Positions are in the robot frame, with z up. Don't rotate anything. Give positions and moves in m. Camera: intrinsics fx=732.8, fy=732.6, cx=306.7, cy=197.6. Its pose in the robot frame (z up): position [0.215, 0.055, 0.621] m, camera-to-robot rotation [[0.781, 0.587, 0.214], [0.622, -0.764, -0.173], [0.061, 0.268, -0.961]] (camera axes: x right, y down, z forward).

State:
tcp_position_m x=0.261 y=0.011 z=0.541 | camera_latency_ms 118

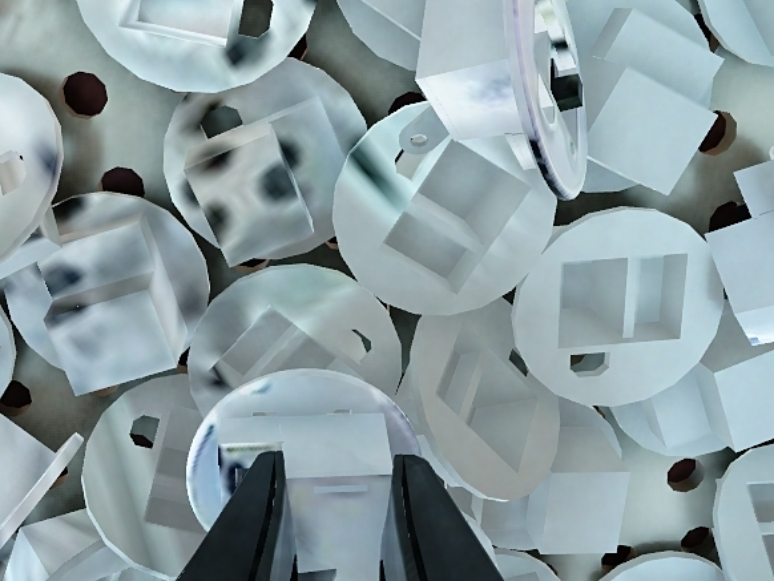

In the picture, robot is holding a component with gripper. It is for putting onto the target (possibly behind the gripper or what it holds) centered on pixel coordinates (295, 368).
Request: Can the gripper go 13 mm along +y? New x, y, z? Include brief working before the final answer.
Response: Now at x=0.261 y=0.011 z=0.541
Move by x=0.000 y=0.013 z=0.000
x: 0.261 + 0.000 = 0.261
y: 0.011 + 0.013 = 0.024
z: 0.541 + 0.000 = 0.541
=> x=0.261 y=0.024 z=0.541

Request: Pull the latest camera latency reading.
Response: 118 ms

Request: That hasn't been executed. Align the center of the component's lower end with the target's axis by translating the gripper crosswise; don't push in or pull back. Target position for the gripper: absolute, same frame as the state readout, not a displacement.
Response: x=0.254 y=0.018 z=0.541
